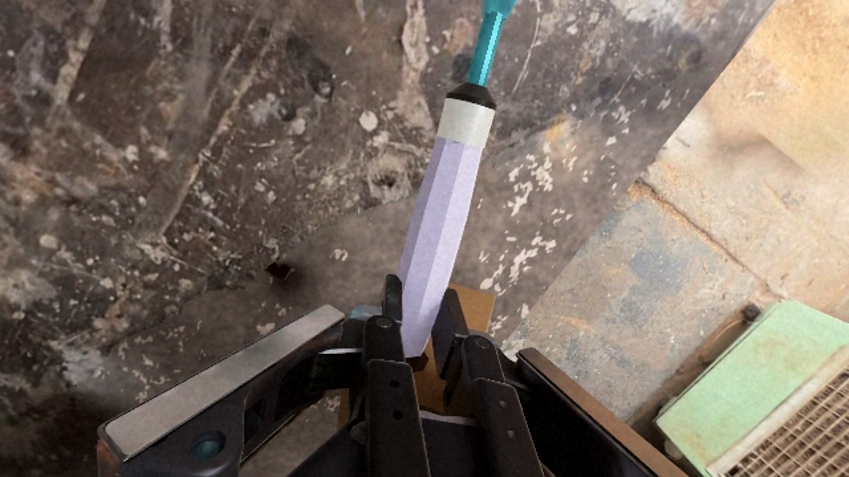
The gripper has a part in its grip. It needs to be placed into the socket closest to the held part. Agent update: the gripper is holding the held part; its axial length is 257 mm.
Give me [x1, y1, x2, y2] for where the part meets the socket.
[210, 140, 500, 430]
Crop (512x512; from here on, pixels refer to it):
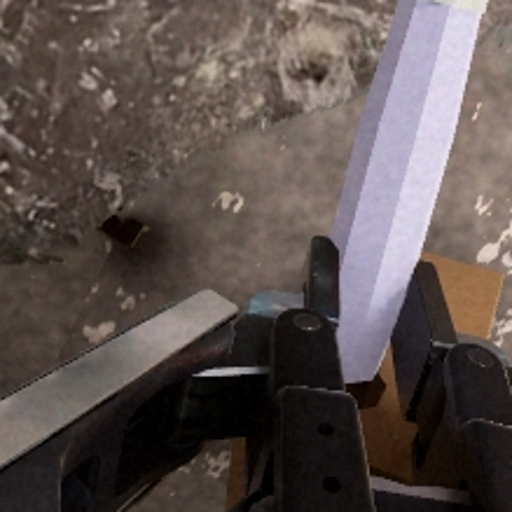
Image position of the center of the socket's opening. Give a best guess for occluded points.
(341,381)
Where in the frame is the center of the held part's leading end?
(344,359)
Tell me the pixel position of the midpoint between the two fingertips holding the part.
(363,280)
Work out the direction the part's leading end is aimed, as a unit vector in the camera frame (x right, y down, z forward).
[-0.24, 0.92, 0.29]
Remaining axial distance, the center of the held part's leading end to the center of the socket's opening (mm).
5 mm
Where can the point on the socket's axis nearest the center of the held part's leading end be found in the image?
(343,367)
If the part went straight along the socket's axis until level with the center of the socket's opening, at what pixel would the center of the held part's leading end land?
(342,373)
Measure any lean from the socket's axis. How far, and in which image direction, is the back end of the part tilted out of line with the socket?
5° to the right
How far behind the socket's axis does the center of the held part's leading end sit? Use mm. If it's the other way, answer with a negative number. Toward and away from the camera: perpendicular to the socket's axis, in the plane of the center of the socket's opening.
4
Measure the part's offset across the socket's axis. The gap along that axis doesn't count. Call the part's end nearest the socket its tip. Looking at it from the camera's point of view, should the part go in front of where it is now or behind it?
front
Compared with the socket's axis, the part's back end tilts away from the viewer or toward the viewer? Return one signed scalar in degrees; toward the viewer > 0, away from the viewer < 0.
0
